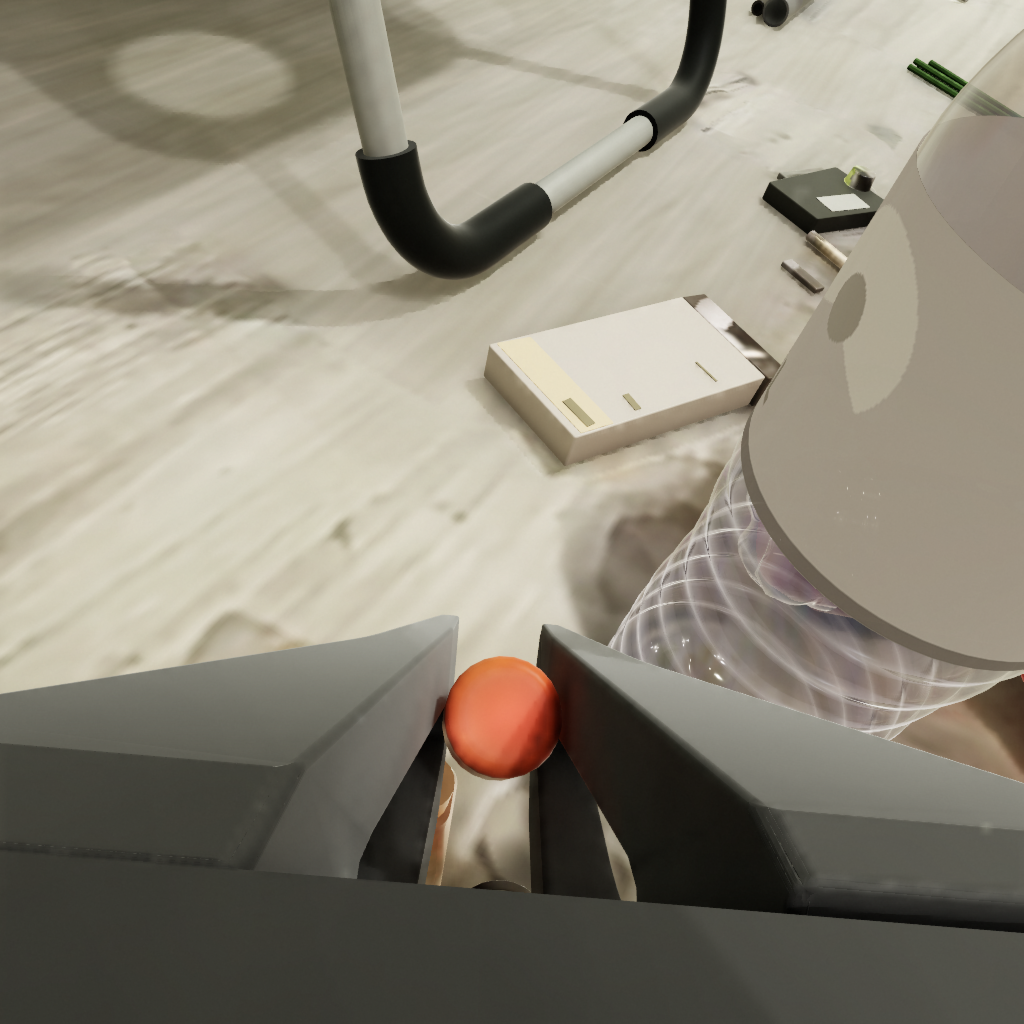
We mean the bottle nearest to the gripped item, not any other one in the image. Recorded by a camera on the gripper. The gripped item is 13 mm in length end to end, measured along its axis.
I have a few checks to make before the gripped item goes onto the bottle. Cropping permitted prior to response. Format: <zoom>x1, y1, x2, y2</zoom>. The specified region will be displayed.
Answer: <zoom>250, 580, 690, 1020</zoom>
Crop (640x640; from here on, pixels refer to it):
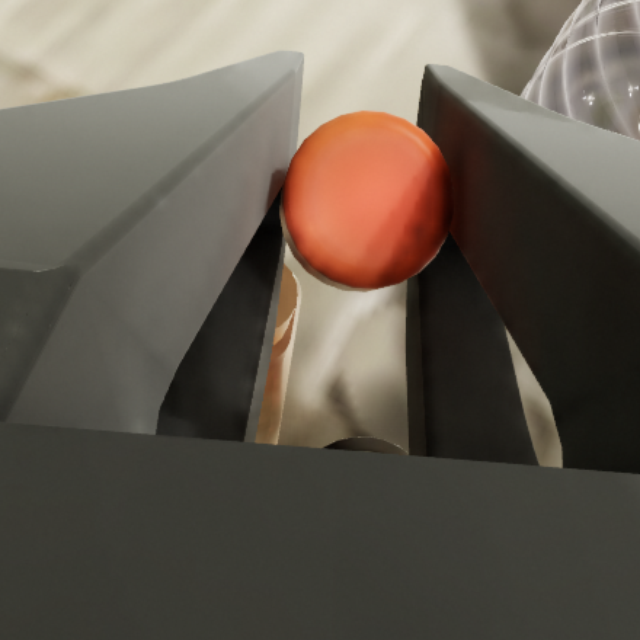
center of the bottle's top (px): (259, 292)
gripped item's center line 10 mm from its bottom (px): (367, 199)
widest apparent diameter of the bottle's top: 78 px
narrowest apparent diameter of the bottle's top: 75 px
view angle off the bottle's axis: 17°
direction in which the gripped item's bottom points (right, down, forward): [-0.08, 0.34, 0.94]
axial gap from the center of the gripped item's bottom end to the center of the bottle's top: 50.3 mm
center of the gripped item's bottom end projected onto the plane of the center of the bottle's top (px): (291, 360)
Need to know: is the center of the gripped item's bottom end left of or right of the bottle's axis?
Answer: right
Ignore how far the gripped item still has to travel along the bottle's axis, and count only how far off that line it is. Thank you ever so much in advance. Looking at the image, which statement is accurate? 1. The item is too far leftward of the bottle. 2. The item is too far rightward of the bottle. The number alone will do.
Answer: 2
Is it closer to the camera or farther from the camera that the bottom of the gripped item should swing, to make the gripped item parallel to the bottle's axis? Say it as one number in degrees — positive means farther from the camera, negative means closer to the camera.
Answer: -18
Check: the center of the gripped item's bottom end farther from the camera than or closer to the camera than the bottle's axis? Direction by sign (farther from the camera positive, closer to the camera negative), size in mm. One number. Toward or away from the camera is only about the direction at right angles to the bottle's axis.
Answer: -6.1
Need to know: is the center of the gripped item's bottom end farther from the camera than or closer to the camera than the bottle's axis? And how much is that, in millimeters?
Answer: closer, 6.1 mm
